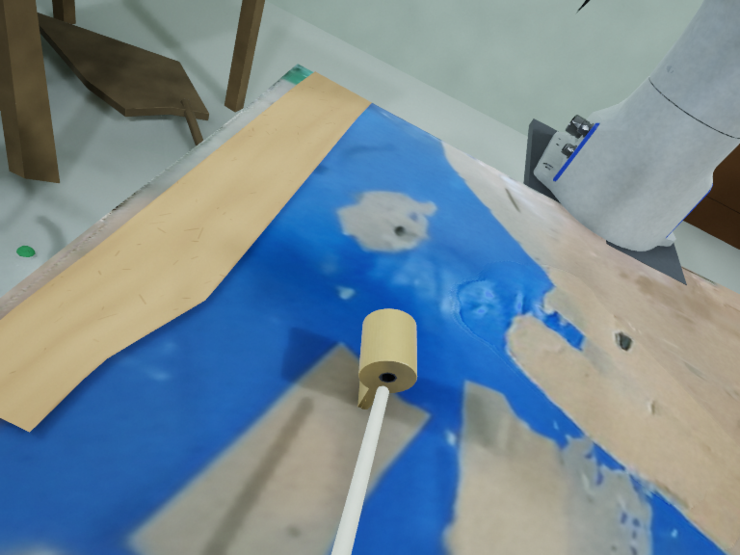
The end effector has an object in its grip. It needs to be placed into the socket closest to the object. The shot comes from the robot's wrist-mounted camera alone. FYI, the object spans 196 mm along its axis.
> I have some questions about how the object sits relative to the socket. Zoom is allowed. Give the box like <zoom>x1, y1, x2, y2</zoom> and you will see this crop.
<zoom>330, 350, 430, 450</zoom>
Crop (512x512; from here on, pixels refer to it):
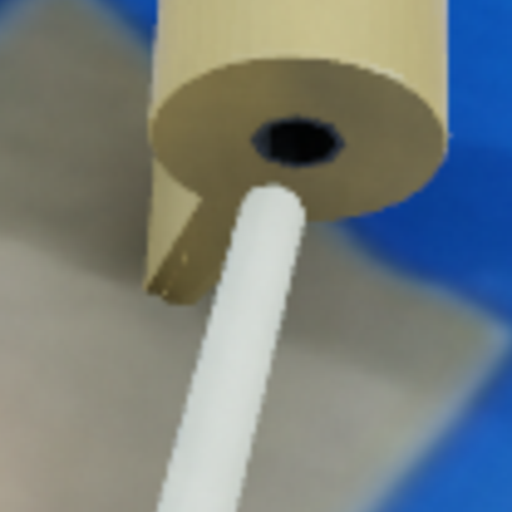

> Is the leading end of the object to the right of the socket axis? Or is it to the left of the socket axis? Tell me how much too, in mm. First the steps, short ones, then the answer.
Leading end at (275, 201), socket at (297, 142)
Gap along the axis ≈ 7.2 mm
Pushed straight in, it lands at (277, 142)
Its miss has a component of 20.1 px left
Scale that way ≈ 9.54 px/mm
Offset = 20.1 / 9.54 = 2.1 mm
Answer: Left, 2.1 mm

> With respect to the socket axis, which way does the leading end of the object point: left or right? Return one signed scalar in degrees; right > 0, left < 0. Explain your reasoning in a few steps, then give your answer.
Leading end at (275, 201)
30 mm back along its center line: (216, 431)
If it were straight, that would be at (264, 478)
The difference has a component of 49.0 px left
At about 10.66 px/mm, that's 49.0 / 10.66 = 4.6 mm
Its rear end leans asin(4.6 / 30) = 9° that way, so its leading end points right
Answer: 9

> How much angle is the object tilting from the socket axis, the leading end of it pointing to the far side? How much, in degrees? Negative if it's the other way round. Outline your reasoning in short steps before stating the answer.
If it were straight, the object would be seen about 58° from end-on
It's seen about 46° from end-on
Its rear end leans 58 - 46 = 12° to the near side, so its leading end points to the far side
Answer: 12
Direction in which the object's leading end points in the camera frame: [0.20, -0.52, 0.83]
